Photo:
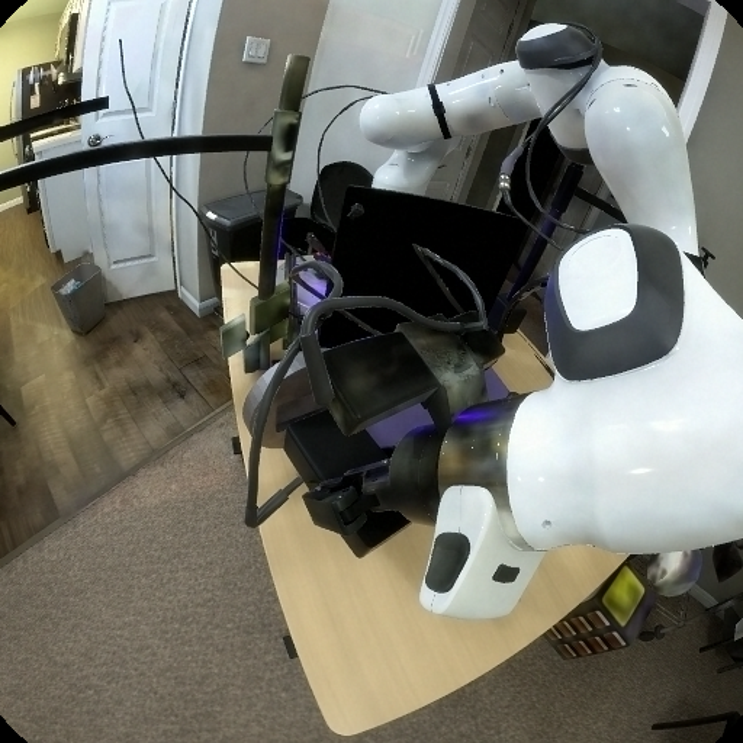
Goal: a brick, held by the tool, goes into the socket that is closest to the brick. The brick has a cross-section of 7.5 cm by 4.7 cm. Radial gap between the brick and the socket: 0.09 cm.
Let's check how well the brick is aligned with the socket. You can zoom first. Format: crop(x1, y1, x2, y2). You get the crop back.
crop(210, 340, 430, 560)
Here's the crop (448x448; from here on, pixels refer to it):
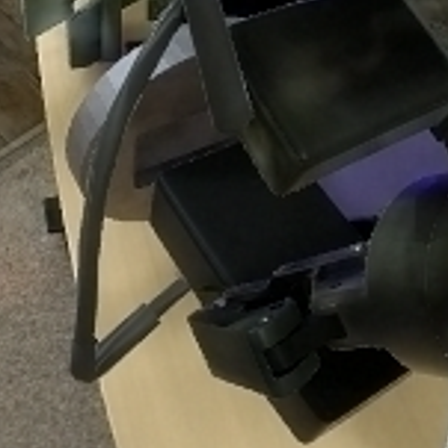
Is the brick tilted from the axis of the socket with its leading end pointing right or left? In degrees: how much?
left, 1°
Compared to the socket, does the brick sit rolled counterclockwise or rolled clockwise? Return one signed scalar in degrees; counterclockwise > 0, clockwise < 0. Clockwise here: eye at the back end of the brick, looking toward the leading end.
-3
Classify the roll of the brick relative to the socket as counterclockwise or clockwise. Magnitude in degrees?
clockwise, 3°
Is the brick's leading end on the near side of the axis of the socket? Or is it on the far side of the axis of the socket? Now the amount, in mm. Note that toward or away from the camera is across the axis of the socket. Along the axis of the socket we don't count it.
Unclear from this view: somewhere between 3.0 mm to the near side and 10.0 mm to the far side. A closer look or another angle would help.
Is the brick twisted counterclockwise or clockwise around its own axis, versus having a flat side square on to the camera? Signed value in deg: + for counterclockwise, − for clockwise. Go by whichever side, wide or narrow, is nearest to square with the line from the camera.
-27
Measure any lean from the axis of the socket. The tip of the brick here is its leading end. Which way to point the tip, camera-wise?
Away from the camera.
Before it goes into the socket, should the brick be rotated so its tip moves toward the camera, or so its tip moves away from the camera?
It should be rotated so its tip moves away from the camera.
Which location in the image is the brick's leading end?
[209, 172]
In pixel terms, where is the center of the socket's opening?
[199, 141]
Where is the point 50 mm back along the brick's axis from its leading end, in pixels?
[261, 245]
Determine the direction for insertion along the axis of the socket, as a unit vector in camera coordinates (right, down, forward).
[-0.56, -0.66, 0.50]
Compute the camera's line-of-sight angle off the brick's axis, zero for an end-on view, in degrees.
64°
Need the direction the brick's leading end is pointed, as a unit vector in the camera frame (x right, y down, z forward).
[-0.59, -0.68, 0.45]
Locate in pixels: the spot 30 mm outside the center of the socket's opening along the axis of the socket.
[227, 182]
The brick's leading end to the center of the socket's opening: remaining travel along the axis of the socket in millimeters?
15.7 mm
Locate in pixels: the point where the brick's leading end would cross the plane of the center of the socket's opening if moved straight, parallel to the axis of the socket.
[195, 151]
